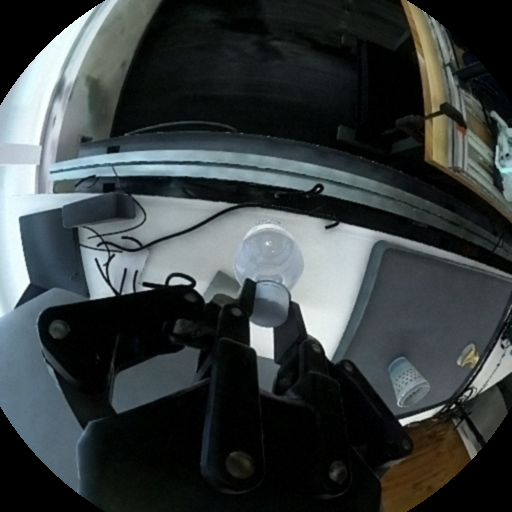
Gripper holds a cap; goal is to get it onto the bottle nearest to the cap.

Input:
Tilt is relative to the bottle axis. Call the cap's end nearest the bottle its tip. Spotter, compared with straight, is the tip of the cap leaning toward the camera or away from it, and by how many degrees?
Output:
Toward the camera, 16°

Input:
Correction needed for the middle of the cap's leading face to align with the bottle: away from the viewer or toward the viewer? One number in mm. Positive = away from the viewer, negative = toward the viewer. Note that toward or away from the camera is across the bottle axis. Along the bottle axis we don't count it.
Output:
1.6

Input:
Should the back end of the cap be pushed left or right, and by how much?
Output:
Right, 9°

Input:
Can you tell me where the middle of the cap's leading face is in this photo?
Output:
[269, 295]

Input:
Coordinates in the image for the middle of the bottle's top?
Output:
[268, 279]

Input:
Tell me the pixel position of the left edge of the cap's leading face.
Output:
[248, 293]

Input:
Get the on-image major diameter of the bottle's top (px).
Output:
31

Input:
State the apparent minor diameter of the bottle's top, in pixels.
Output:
28

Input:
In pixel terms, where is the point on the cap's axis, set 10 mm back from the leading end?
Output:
[266, 306]

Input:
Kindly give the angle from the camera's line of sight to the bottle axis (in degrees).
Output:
22

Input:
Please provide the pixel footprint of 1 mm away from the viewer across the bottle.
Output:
1.2

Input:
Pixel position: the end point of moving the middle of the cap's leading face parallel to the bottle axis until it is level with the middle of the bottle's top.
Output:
[269, 277]

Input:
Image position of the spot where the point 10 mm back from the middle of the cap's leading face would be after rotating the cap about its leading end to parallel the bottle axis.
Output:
[269, 303]

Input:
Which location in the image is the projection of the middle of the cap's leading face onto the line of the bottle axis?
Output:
[268, 297]
